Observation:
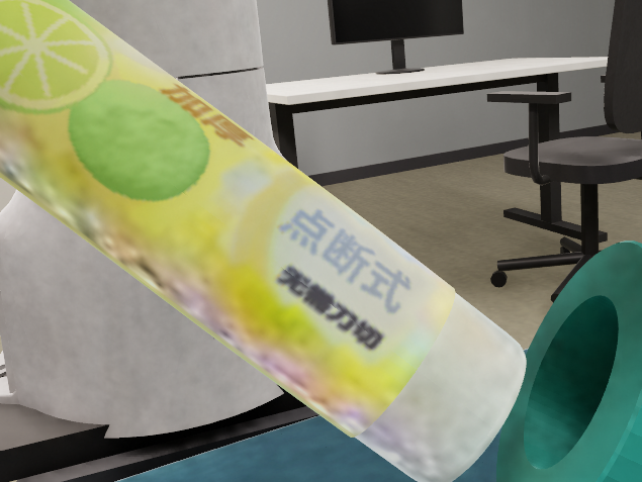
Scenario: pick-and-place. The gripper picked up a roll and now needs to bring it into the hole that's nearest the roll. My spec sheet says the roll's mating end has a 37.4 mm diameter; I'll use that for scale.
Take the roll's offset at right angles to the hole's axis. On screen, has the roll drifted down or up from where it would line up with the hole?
Down
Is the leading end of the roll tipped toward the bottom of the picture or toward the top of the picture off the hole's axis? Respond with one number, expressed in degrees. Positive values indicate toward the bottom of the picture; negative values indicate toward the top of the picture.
11
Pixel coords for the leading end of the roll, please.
(476, 416)
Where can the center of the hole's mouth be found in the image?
(567, 379)
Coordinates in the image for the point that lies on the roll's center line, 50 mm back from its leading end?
(286, 274)
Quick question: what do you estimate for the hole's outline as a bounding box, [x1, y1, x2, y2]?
[523, 295, 618, 468]
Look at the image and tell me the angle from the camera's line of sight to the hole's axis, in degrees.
69°
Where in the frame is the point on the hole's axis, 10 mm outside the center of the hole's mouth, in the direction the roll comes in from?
(525, 359)
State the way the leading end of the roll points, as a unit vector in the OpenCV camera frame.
[0.80, 0.60, 0.03]
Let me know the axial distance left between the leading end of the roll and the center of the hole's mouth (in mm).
14.5 mm
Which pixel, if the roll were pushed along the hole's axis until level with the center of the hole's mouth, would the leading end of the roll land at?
(538, 444)
